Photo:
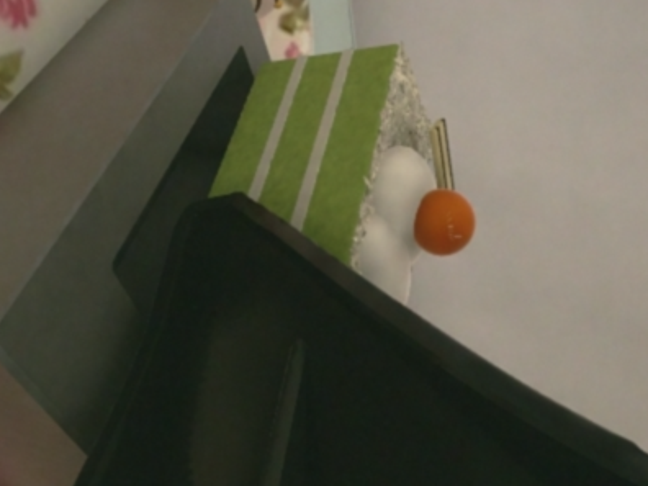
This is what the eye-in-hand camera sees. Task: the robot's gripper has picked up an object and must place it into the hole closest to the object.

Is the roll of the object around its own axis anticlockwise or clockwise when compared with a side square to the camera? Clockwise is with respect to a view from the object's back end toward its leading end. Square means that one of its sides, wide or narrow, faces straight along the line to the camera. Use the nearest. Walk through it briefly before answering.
Across its leading end, its midline runs from [194, 364] to [285, 105]
Square to the camera, that would run from [246, 374] to [246, 66]
So it's rolled about 35° clockwise
Answer: Clockwise
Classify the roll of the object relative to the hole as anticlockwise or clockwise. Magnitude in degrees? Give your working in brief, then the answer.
Across its leading end, its midline runs from [194, 364] to [285, 105]
Matched to the hole, that would run from [179, 348] to [294, 122]
So it's rolled about 10° anticlockwise
Answer: Anticlockwise, 10 deg
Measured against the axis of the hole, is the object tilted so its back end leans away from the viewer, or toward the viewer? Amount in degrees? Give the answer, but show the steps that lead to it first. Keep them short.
Leading end at [246, 217]
30 mm back along its center line: [385, 215]
If it were straight, that would be at [390, 216]
The difference has a component of 3.6 px toward the viewer
At about 1.24 px/mm, that's 3.6 / 1.24 = 2.9 mm
Its back end leans asin(2.9 / 30) = 6° that way, so its leading end points away from the viewer
Answer: Toward, 6 deg
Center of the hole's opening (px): [215, 194]
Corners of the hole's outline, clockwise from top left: [241, 43], [279, 149], [182, 379], [108, 267]
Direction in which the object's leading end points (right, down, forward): [-0.91, 0.04, 0.41]
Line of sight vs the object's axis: 59 deg
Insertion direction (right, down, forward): [-0.95, 0.03, 0.33]
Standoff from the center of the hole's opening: 6.0 mm
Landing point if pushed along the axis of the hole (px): [220, 217]
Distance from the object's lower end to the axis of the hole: 5.3 mm
